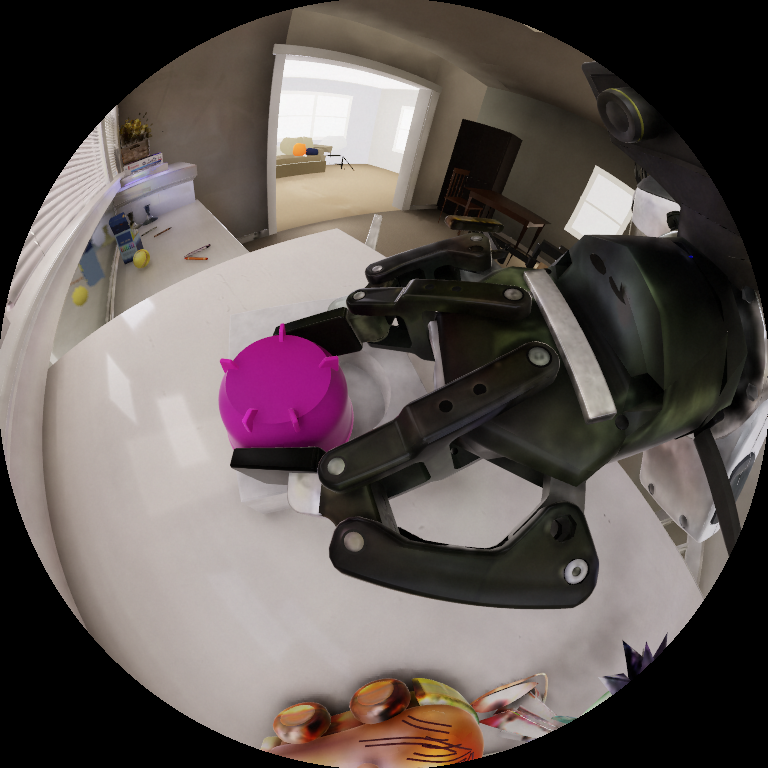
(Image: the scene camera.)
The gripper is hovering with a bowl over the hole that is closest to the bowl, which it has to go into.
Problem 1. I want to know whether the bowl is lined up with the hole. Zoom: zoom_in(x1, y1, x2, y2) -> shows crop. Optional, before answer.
zoom_in(130, 220, 450, 540)
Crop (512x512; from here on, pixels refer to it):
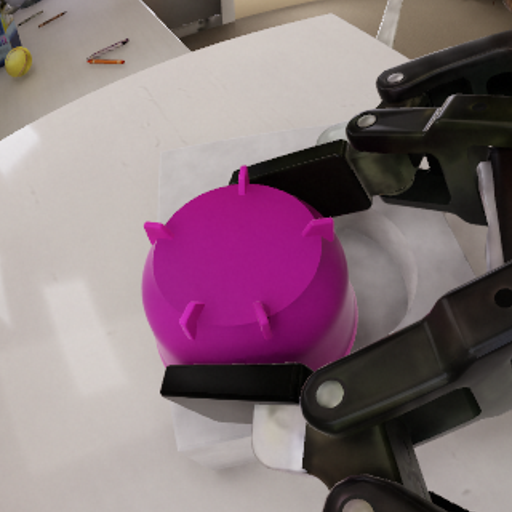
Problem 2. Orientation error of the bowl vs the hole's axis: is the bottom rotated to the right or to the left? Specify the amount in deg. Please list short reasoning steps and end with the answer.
Bottom at (253, 313)
30 mm back along its center line: (236, 250)
If it were straight, that would be at (237, 250)
The difference has a component of 1.4 px to the left
At about 4.29 px/mm, that's 1.4 / 4.29 = 0.3 mm
Its upper end leans asin(0.3 / 30) = 1° that way, so its bottom points to the right
Answer: right, 1 degree
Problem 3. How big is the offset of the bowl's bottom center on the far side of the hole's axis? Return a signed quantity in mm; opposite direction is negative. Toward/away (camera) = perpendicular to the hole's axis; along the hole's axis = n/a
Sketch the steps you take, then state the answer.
Bottom at (253, 313), hole at (321, 266)
Gap along the axis ≈ 7.3 mm
Pushed straight in, it lands at (256, 324)
Its miss has a component of 51.7 px nearer to the camera
Scale that way ≈ 2.77 px/mm
Offset = 51.7 / 2.77 = 18.7 mm
Answer: -18.7
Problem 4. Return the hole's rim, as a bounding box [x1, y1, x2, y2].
[225, 195, 416, 357]
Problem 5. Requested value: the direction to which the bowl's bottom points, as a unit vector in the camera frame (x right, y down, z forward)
[-0.16, 0.57, 0.80]
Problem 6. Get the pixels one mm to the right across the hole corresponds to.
3.0
